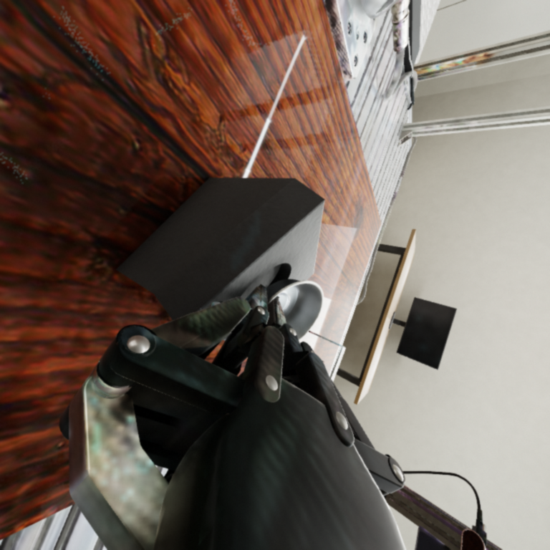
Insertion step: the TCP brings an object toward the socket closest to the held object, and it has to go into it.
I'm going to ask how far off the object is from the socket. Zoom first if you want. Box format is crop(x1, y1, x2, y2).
crop(210, 230, 330, 350)
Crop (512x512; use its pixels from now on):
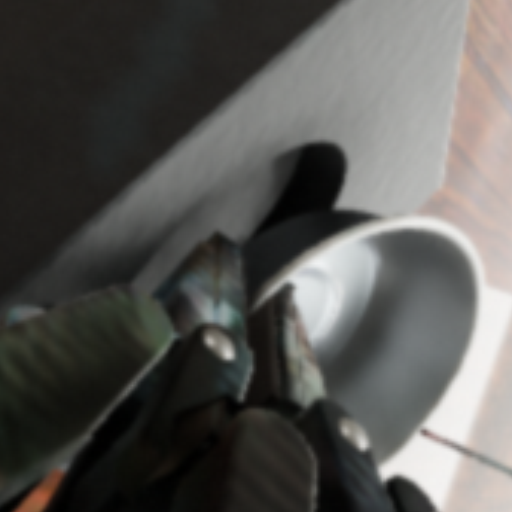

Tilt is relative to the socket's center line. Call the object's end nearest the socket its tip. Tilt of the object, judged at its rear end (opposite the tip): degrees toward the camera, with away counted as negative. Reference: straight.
23°

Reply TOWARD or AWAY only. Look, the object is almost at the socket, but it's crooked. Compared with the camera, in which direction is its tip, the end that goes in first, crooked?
AWAY

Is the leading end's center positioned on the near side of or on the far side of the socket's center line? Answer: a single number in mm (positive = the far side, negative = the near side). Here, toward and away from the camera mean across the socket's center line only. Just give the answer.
+11.5
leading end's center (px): (280, 320)
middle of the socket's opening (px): (227, 270)
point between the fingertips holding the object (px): (223, 296)
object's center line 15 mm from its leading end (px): (322, 363)
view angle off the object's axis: 53 degrees
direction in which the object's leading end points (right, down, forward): [-0.55, -0.49, 0.68]
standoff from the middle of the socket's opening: 12.4 mm
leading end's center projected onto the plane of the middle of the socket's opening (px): (241, 280)
